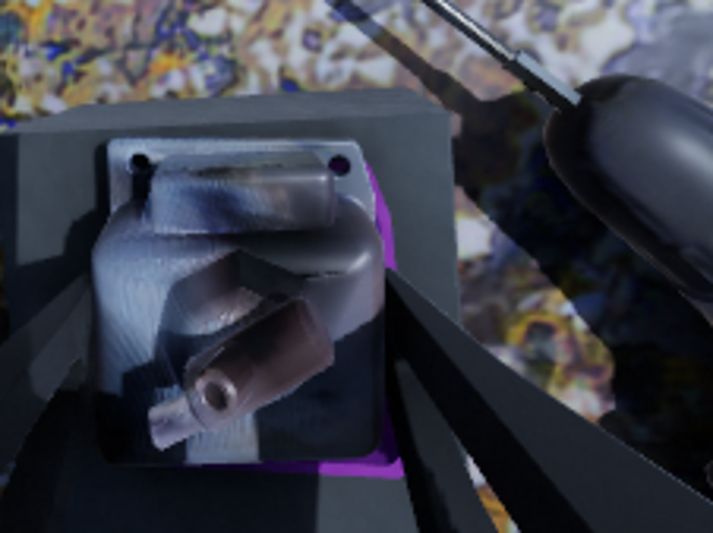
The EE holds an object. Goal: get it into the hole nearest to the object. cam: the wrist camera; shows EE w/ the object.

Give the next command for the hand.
Tilt the object's rear end 8 deg left and 2 deg away from the camera, pivoting on its leading end. Twist it 5 deg counterclockwise, as seen from its rear end. Move the object 6.2 mm right and 10.4 mm away from the camera. Then push it straight in.
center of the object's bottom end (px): (242, 285)
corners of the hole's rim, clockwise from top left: (127, 180), (387, 172), (405, 467), (150, 454)
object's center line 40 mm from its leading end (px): (245, 430)
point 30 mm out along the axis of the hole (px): (246, 421)
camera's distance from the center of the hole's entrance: 13.1 cm
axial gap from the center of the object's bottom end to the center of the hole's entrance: 5.8 mm
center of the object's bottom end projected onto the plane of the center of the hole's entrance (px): (246, 272)
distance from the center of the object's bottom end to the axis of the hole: 12.1 mm
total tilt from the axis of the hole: 8 deg
